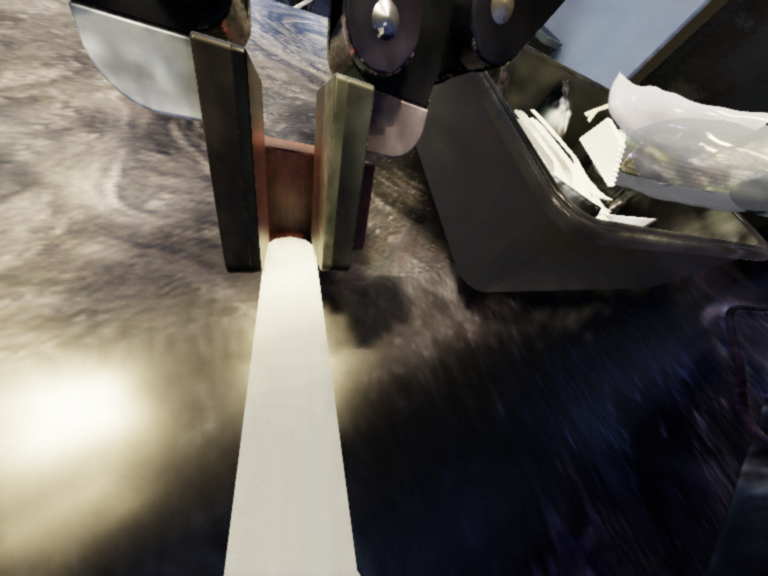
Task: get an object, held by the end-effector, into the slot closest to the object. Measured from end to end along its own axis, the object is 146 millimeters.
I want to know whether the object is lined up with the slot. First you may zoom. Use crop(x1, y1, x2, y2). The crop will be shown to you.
crop(220, 190, 350, 320)
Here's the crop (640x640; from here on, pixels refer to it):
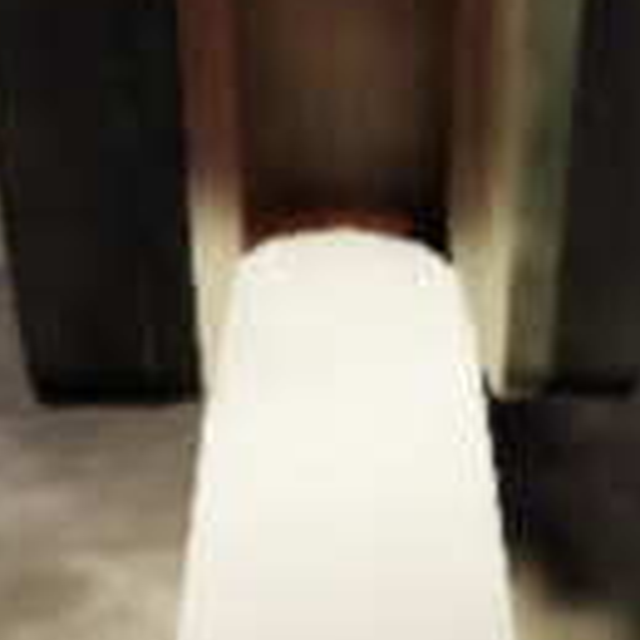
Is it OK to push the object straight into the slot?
No. Shift the object 2.0 mm left and 0.6 mm away from the camera. Then slide it straight in.
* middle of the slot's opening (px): (309,220)
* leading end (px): (345,240)
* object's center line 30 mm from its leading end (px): (366,513)
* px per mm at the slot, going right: 17.2
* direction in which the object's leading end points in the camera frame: [-0.34, -0.53, 0.78]
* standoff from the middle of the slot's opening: 4.9 mm
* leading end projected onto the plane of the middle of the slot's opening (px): (343,211)
